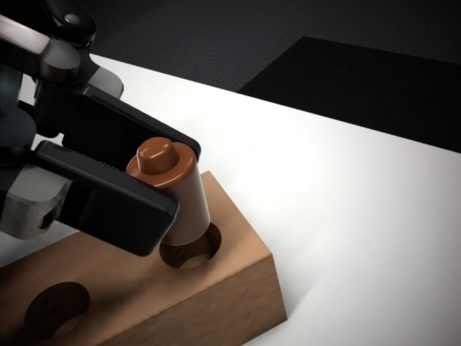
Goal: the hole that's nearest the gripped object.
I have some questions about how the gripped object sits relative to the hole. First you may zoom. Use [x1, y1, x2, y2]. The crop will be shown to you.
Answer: [90, 86, 350, 346]
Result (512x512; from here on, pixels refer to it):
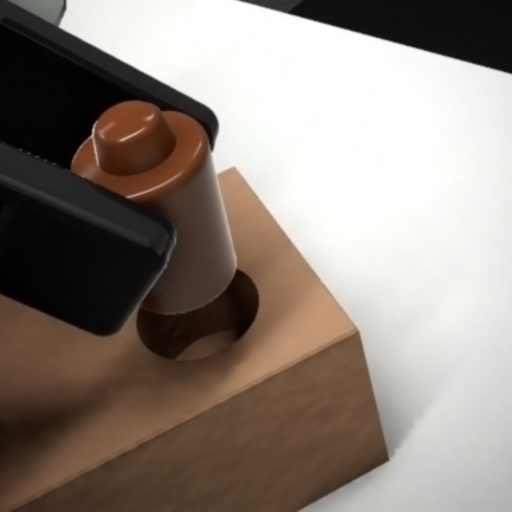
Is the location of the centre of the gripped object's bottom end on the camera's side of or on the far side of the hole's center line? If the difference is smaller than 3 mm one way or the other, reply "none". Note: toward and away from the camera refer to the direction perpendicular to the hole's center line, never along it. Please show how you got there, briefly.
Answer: Lower end at (182, 273), hole at (197, 309)
Gap along the axis ≈ 15.8 mm
Pushed straight in, it lands at (208, 340)
Its miss has a component of 32.4 px towards the camera
Scale that way ≈ 4.44 px/mm
Offset = 32.4 / 4.44 = 7.3 mm
Answer: Camera's side
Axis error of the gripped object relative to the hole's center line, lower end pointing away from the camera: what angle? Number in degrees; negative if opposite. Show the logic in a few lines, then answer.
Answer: If it were straight, the gripped object would be seen about 47° from end-on
It's seen about 48° from end-on
Its top leans 48 - 47 = 1° away from the camera, so its lower end points towards the camera
Answer: -1
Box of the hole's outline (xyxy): [136, 263, 259, 360]
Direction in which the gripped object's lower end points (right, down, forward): [0.20, 0.76, 0.62]
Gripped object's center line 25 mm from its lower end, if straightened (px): (135, 149)
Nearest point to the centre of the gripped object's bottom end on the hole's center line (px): (172, 243)
